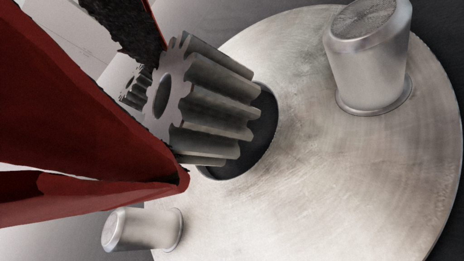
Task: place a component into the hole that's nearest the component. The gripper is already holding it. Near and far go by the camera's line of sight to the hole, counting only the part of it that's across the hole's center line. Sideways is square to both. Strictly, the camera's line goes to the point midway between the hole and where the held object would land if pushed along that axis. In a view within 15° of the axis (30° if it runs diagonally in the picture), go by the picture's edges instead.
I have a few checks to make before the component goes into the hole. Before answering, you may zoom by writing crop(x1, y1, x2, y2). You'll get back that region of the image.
crop(130, 10, 370, 250)
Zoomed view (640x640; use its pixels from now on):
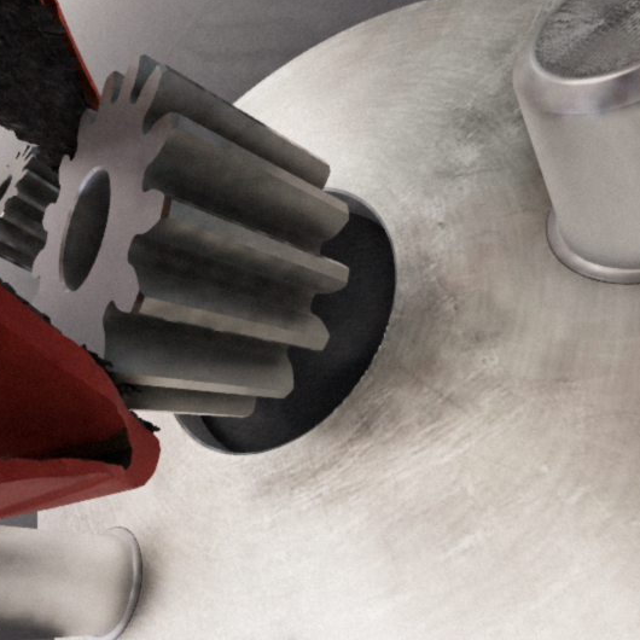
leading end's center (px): [245, 279]
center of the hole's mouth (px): [261, 308]
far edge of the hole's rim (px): [199, 264]
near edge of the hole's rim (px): [359, 379]
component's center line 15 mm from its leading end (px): [159, 252]
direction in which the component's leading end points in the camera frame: [0.74, 0.18, 0.64]
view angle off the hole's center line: 49°

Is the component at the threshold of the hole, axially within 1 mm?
no
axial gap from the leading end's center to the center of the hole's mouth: 10 mm
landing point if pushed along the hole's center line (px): [284, 306]
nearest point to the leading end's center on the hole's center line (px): [222, 282]
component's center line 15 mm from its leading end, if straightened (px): [173, 227]

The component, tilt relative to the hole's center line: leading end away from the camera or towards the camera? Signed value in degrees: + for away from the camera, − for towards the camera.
-1

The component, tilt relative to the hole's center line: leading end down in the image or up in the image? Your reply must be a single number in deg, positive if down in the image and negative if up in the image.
-15

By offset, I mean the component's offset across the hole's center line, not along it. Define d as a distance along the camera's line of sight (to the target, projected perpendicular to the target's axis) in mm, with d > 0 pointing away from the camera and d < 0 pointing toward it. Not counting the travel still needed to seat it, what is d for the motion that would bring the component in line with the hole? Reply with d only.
5
